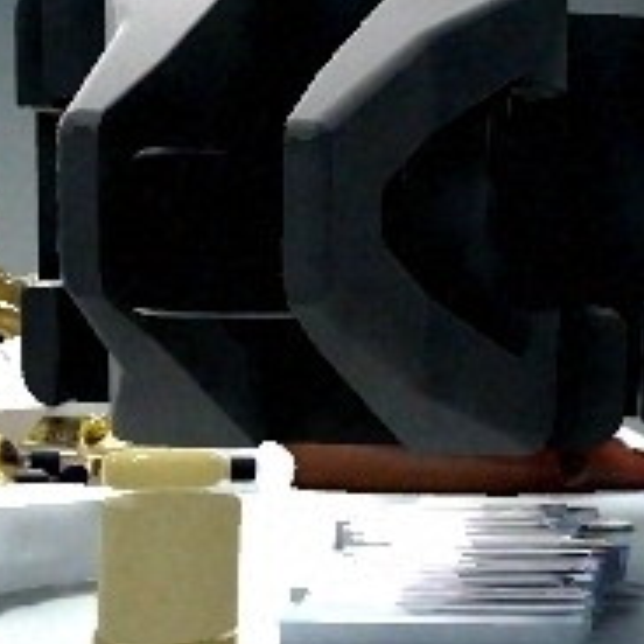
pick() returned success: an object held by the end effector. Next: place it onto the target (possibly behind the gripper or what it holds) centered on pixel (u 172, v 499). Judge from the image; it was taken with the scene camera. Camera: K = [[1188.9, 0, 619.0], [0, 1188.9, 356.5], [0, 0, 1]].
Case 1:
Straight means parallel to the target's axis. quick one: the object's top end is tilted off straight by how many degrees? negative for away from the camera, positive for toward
+4°
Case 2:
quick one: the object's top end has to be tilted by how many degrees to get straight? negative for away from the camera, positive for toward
-4°
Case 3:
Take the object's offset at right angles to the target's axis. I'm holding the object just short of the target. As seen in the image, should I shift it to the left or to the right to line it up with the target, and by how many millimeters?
To the left, 3.6 mm
